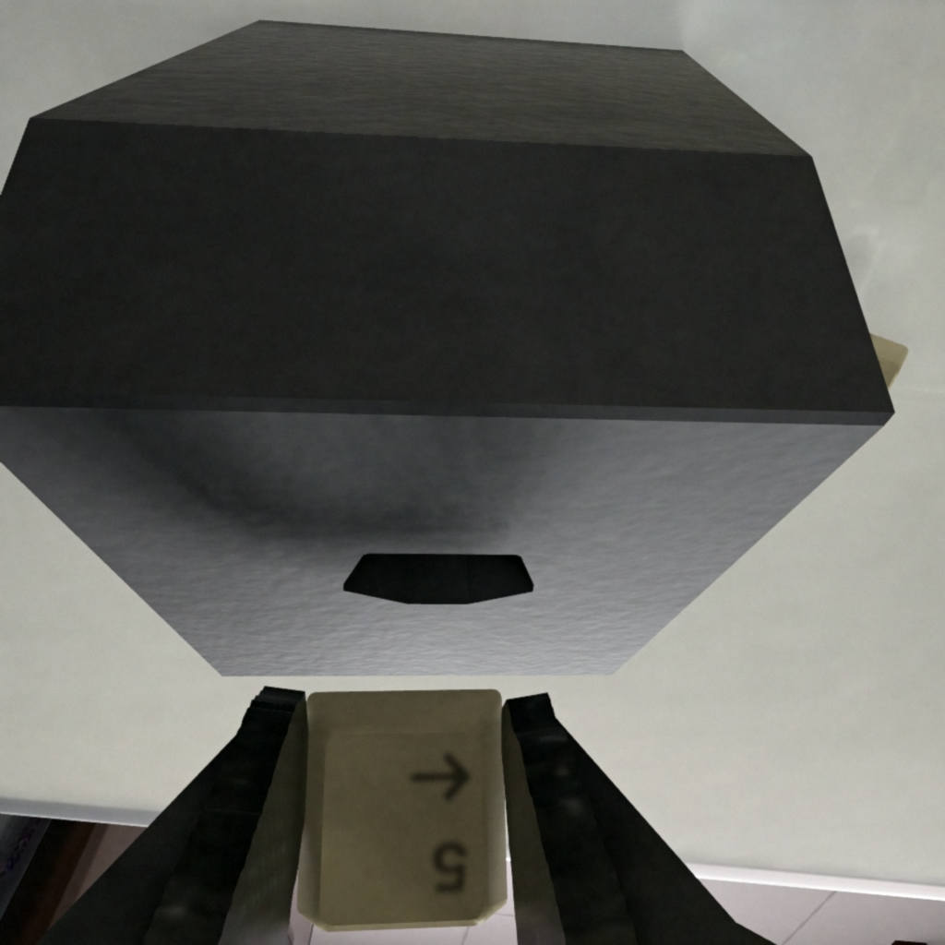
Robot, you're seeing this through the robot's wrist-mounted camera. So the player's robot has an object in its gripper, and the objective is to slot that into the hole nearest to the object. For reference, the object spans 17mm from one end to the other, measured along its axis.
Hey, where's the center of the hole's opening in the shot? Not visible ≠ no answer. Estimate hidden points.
(440, 581)
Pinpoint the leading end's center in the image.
(405, 689)
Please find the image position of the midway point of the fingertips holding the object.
(405, 724)
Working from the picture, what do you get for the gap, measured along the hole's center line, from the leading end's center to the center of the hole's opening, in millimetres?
10.2 mm
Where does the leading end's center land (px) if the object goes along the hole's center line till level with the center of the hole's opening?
(407, 575)
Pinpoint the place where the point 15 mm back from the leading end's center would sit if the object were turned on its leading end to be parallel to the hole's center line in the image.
(400, 890)
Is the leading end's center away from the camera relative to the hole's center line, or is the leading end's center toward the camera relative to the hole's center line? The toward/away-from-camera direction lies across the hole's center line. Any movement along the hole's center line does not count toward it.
Toward
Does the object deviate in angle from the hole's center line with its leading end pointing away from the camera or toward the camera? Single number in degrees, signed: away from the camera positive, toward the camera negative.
-9
